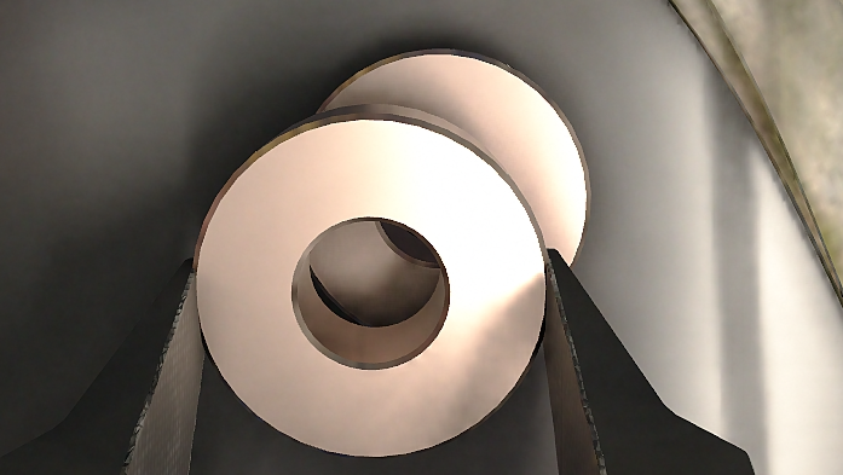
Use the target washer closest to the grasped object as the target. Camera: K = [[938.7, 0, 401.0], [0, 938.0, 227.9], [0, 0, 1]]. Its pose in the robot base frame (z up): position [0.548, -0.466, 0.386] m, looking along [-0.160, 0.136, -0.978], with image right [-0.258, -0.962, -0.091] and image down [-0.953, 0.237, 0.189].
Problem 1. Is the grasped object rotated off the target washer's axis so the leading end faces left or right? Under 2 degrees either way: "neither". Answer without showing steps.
left
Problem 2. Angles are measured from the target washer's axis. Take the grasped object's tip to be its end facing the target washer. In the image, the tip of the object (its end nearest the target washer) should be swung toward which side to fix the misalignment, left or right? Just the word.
right
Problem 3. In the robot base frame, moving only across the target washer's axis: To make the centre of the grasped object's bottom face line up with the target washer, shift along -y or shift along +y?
-y
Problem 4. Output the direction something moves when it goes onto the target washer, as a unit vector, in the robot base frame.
[0.00, 0.00, -1.00]
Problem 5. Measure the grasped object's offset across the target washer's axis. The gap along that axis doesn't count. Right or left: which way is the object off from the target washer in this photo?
It's off to the left.
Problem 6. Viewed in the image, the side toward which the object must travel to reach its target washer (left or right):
Right
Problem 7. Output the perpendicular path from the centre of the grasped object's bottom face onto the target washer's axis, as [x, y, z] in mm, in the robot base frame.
[4.3, -8.7, 0.0]
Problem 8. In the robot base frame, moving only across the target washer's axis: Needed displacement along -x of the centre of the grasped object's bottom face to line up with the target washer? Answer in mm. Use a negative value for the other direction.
-4
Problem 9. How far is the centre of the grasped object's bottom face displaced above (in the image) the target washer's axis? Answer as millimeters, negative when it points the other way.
-6
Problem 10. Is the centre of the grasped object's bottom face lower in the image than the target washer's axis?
yes
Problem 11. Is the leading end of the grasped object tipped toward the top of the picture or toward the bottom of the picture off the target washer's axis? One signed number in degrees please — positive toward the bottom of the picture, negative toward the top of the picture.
-1
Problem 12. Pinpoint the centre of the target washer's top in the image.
[437, 203]
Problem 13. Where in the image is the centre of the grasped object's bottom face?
[374, 264]
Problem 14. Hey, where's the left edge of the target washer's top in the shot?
[286, 201]
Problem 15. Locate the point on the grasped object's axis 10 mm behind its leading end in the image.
[372, 286]
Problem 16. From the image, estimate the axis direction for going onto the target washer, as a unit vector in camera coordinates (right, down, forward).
[0.09, -0.19, 0.98]
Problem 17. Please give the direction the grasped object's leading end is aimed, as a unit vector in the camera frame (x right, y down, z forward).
[0.01, -0.21, 0.98]
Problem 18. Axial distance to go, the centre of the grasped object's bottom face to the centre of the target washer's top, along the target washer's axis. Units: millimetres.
Unclear from nearly end-on: about 0 to 11 mm. A side view would help.
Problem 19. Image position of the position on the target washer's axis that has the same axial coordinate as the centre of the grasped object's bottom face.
[433, 214]
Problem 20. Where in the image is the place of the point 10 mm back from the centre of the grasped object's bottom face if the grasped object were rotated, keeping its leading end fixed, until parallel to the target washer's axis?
[364, 284]
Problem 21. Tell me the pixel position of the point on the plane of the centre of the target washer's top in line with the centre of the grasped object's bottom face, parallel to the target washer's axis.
[382, 249]
